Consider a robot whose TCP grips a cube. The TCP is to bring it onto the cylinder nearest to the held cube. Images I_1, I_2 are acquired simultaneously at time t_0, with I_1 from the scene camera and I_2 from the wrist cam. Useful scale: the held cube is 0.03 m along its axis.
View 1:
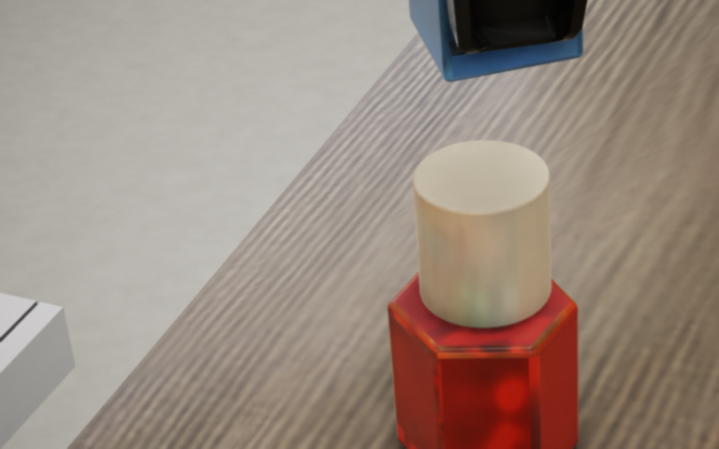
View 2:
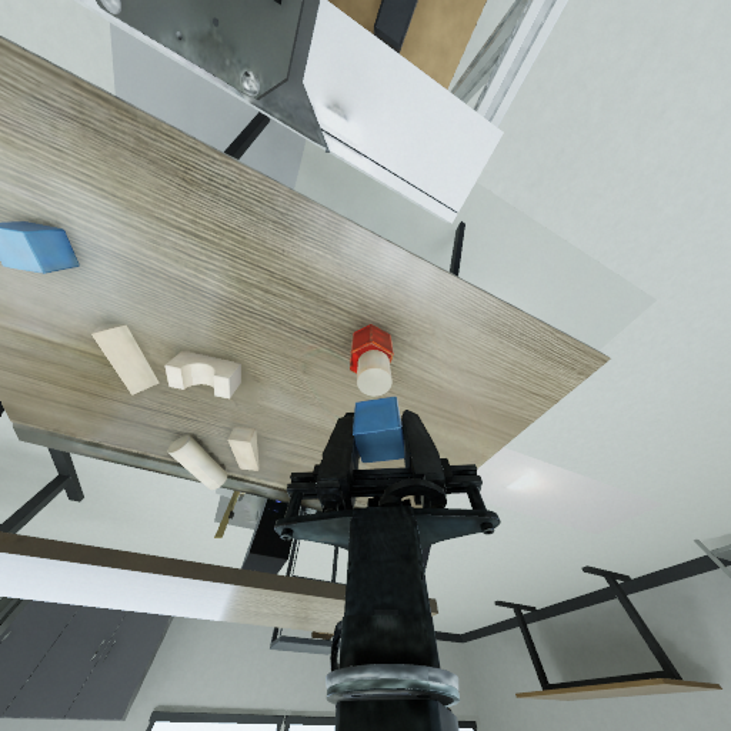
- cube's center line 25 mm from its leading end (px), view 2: [380, 441]
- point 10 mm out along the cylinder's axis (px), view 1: [479, 133]
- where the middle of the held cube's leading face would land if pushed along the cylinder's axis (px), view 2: [377, 387]
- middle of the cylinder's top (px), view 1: [480, 174]
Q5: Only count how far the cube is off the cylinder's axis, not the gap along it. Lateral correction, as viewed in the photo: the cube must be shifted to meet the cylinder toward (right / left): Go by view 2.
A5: Left
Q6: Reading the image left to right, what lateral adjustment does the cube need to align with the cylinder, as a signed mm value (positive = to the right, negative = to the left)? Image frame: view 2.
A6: -2.4 mm
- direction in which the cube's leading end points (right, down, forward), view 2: [0.02, -0.54, 0.84]
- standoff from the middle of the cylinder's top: 30.5 mm
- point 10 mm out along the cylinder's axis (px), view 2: [374, 390]
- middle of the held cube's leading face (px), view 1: [495, 38]
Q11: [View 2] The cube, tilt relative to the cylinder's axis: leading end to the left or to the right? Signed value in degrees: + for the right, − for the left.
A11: 0.6
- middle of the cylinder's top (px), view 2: [374, 383]
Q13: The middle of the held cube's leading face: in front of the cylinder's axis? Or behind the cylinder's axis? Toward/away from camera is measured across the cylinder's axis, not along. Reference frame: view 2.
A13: behind
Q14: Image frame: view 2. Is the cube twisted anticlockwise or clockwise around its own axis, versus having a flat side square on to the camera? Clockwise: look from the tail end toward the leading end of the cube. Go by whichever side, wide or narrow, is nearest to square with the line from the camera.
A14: anticlockwise
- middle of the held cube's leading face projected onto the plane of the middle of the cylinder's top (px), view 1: [499, 166]
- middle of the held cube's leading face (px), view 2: [379, 413]
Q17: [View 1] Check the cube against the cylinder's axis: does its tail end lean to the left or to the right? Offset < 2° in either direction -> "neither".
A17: neither
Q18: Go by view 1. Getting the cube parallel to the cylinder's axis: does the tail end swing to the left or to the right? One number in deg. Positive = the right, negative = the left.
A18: 0.7
